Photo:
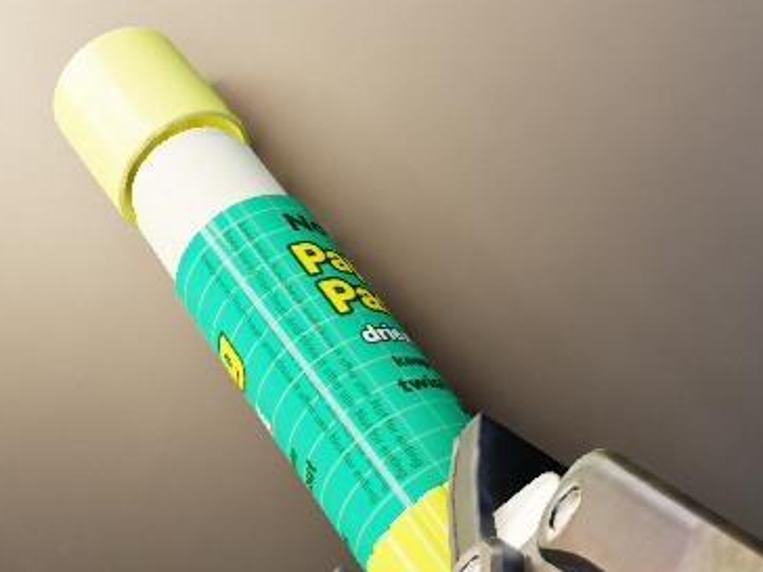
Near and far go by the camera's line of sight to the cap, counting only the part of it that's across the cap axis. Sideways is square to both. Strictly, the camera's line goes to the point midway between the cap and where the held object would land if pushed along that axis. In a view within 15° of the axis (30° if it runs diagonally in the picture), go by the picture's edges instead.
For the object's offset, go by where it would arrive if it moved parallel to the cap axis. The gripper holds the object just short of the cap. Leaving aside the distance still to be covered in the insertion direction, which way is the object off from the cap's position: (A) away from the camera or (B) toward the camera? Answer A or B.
B
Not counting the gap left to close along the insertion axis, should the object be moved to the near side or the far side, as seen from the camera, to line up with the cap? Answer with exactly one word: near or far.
far
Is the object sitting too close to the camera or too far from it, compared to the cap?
Too close
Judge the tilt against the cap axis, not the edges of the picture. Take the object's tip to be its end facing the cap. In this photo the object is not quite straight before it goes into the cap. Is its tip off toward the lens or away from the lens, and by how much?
Away from the lens, 3°
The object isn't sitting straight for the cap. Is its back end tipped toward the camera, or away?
Toward
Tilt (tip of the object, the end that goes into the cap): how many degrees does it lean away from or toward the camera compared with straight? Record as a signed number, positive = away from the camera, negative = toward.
3°
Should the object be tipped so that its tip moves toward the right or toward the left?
Its tip should move toward the left.
